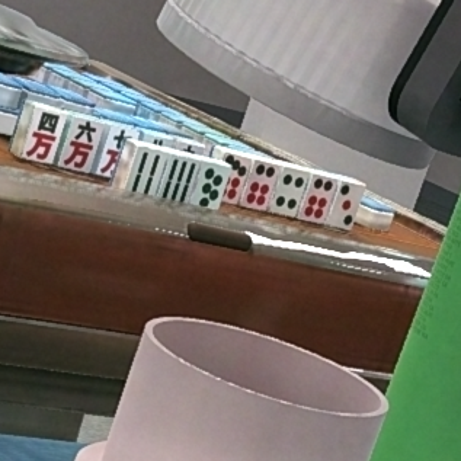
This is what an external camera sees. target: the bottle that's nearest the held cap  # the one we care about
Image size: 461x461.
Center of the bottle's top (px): x=267, y=363
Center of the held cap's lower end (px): x=292, y=93
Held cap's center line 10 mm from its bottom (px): x=329, y=25
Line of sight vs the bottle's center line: 78°
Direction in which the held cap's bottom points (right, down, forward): [-0.46, 0.83, 0.31]
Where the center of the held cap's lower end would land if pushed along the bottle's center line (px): x=211, y=333

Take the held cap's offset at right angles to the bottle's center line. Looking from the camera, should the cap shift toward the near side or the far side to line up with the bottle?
Near side

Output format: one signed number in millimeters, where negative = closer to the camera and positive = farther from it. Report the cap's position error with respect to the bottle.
6.9

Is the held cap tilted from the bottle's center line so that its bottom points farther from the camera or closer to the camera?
Farther

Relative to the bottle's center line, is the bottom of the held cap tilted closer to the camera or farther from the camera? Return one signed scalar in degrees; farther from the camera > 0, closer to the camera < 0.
4

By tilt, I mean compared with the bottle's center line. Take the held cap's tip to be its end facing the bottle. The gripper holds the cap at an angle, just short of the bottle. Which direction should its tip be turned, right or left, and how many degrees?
Right, 10 degrees

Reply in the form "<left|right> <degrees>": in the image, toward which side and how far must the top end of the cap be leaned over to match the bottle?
left 10
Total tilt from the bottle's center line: 10°
